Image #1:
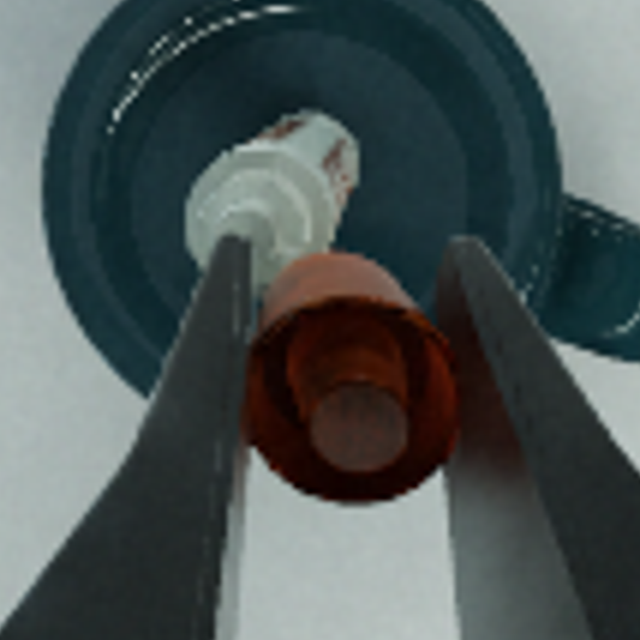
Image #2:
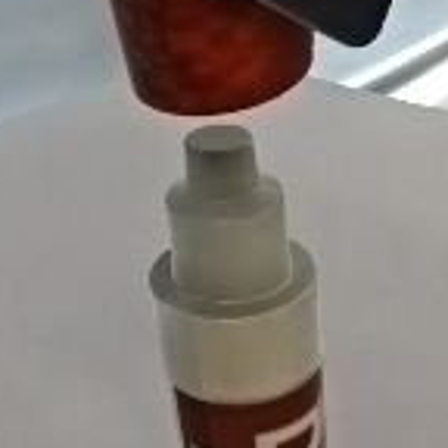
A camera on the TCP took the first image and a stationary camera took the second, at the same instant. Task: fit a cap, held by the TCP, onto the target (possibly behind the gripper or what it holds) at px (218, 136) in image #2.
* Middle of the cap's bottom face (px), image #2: x=223, y=69
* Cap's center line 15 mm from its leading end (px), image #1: x=338, y=380
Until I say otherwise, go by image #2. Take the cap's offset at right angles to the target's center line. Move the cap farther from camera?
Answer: Yes
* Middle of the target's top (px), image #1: x=244, y=240
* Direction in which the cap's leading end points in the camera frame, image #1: [0.04, -0.34, 0.94]
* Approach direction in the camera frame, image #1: [0.05, -0.20, 0.98]
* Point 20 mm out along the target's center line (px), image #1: x=232, y=268
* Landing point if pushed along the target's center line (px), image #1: x=335, y=304
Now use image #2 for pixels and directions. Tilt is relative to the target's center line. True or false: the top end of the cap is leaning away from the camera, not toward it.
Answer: False
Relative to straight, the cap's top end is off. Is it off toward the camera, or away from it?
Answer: toward
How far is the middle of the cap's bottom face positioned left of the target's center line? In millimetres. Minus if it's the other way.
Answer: -0.8
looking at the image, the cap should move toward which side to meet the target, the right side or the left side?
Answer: the left side
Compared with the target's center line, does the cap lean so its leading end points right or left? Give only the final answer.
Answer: Right
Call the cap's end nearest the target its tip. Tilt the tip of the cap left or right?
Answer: Left
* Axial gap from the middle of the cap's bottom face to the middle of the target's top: 11.0 mm
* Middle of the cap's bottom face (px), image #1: x=335, y=323
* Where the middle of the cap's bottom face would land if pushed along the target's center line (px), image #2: x=231, y=193
